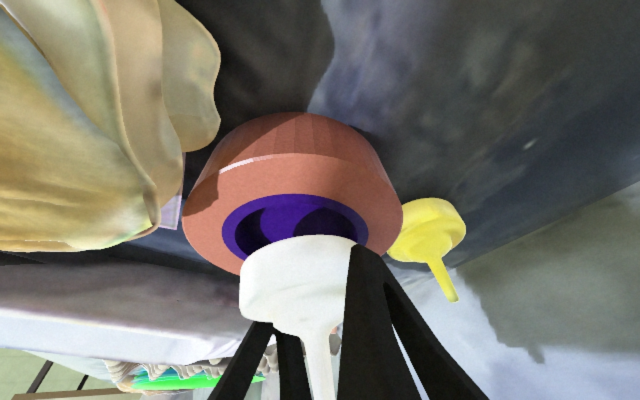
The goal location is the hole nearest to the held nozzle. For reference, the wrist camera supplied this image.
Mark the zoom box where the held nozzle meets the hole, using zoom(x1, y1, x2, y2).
zoom(180, 110, 470, 400)
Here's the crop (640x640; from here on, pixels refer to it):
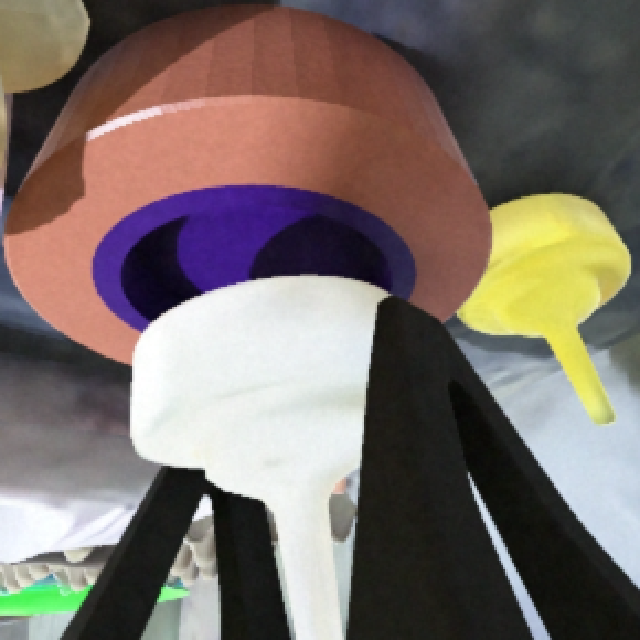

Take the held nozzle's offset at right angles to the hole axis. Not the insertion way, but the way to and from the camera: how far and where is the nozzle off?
4.0 mm too far from the camera

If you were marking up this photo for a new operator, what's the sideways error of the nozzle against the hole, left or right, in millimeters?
Right, 3.2 mm

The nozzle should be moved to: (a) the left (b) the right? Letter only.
a

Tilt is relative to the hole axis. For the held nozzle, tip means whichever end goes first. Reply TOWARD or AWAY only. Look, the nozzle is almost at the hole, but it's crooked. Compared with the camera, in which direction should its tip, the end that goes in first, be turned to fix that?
AWAY

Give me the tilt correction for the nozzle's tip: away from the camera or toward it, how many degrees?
Away from the camera, 3°

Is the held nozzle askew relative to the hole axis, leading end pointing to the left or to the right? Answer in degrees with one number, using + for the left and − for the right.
7
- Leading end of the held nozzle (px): (277, 341)
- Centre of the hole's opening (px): (262, 292)
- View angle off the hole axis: 58°
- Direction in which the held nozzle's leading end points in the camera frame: [-0.18, -0.75, 0.63]
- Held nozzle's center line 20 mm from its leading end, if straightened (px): (280, 447)
